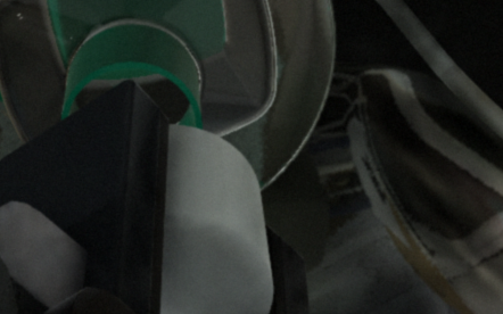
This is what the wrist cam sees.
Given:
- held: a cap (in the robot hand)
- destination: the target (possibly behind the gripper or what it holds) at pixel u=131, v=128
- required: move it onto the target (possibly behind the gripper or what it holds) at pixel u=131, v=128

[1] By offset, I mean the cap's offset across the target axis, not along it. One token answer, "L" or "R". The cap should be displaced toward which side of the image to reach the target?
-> L

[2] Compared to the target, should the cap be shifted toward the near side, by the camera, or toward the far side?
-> Toward the far side, 2 mm.

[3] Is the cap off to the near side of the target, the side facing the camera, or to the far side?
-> near

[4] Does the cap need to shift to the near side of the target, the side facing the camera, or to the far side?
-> far

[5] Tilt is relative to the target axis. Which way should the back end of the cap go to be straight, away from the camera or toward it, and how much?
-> Toward the camera, 8 degrees.
